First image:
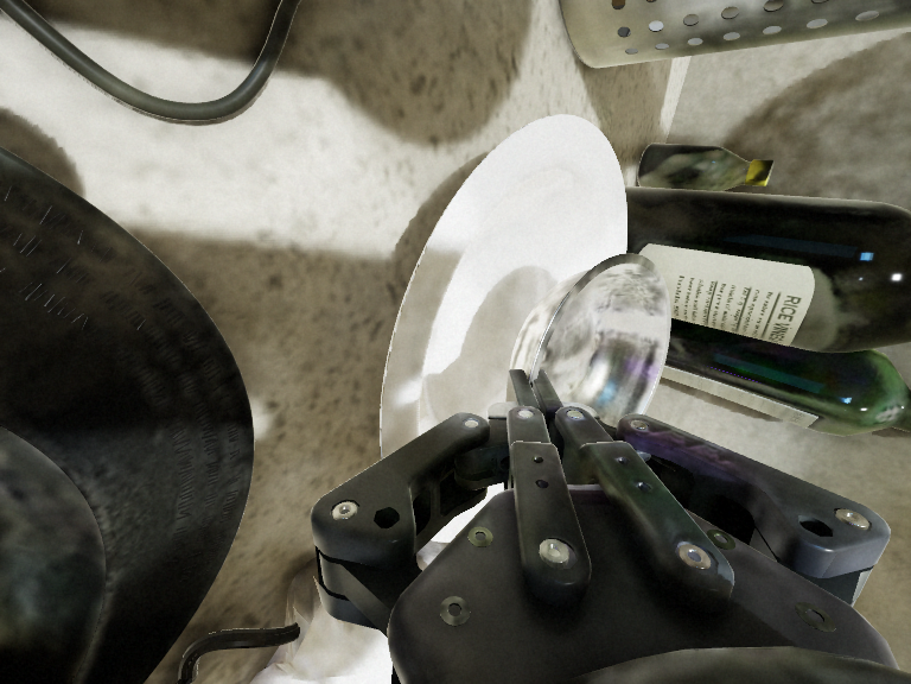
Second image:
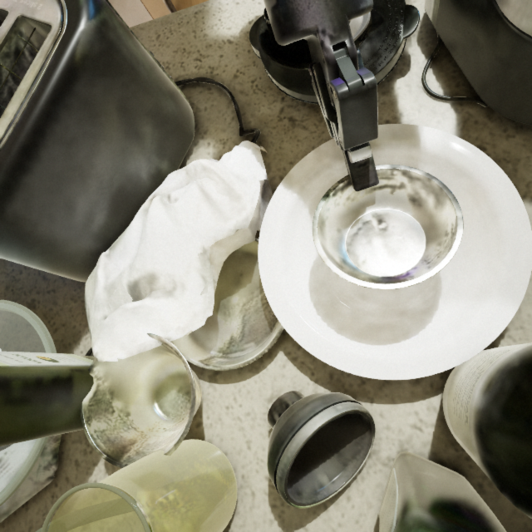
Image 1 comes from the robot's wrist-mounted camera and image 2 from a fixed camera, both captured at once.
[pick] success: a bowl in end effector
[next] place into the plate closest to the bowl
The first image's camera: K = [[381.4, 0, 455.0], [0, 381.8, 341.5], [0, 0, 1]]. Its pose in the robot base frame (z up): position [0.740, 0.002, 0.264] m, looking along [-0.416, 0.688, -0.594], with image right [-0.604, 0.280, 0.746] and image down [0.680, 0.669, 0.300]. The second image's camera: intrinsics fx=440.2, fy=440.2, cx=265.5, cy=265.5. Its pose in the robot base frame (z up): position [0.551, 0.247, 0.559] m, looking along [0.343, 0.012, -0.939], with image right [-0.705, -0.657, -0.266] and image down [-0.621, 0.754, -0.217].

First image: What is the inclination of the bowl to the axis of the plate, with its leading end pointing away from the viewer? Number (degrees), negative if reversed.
14
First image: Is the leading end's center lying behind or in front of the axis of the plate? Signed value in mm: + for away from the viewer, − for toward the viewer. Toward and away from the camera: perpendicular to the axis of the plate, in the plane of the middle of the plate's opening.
1
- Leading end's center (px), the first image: (558, 354)
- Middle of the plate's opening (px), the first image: (542, 350)
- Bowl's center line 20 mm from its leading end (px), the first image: (589, 365)
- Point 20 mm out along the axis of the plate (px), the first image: (575, 361)
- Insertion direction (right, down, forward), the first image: [-0.75, -0.30, 0.59]
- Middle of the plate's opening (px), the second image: (384, 244)
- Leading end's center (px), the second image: (384, 242)
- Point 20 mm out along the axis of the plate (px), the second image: (384, 237)
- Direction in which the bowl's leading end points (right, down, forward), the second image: [0.24, 0.45, 0.86]
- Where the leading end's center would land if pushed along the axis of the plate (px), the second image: (384, 244)
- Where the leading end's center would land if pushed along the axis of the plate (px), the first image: (543, 349)
